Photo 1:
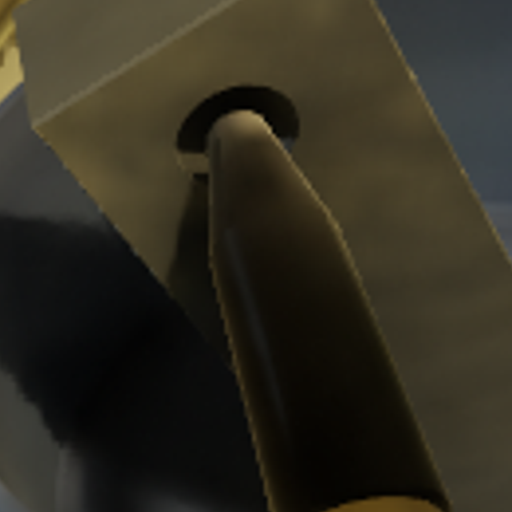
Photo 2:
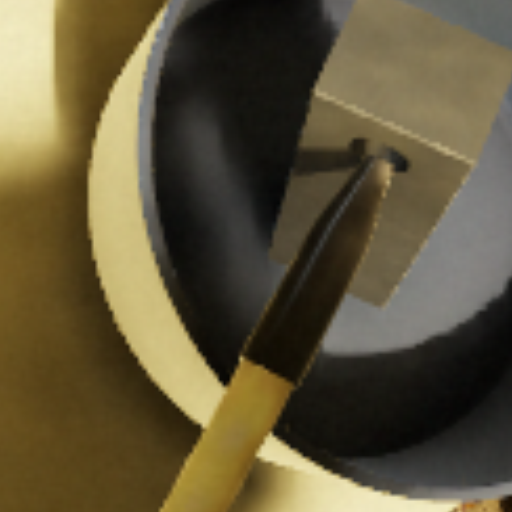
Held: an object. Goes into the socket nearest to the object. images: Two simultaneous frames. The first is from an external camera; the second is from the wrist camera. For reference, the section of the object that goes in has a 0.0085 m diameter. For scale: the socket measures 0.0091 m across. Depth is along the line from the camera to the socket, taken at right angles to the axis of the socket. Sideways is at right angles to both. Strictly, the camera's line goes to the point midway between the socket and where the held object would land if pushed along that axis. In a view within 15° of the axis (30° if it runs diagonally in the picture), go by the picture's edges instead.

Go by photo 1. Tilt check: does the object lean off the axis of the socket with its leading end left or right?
Right
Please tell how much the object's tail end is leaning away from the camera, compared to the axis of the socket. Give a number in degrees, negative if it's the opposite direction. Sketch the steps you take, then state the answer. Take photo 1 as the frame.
Leading end at [235, 130]
30 mm back along its center line: [346, 473]
If it were straight, that would be at [355, 432]
The difference has a component of 40.8 px away from the camera
At about 10.96 px/mm, that's 40.8 / 10.96 = 3.7 mm
Its tail end leans asin(3.7 / 30) = 7° that way, so its leading end points toward the camera
So: 7
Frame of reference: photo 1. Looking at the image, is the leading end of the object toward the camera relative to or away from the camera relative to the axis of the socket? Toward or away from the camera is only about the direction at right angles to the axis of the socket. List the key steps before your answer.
Photo 1: leading end at [235, 130], socket at [236, 137]
Photo 2: leading end at [380, 161], socket at [379, 155]
Let g be the gap along the axis, d the offset away from photo 1's camera, and s the offset to the right in photo 1
s ≈ 0.1 mm
In photo 1 it looks -0.5 mm out along the axis: 0.6 g + 0.8 d = -0.5
In photo 2 it looks 0.7 mm out along the axis: 0.92 g + 0.38 d + 0.06 s = 0.7
Solving: g = 1.5 mm, d = -1.7 mm
So: Toward
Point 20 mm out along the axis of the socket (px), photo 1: [306, 314]
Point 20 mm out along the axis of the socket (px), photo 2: [324, 277]
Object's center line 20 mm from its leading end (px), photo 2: [315, 284]
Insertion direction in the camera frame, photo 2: [0.42, -0.89, 0.19]
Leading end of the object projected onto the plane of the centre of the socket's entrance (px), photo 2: [384, 151]
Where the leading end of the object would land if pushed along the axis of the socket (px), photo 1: [231, 118]
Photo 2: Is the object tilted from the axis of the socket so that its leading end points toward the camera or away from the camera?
Toward
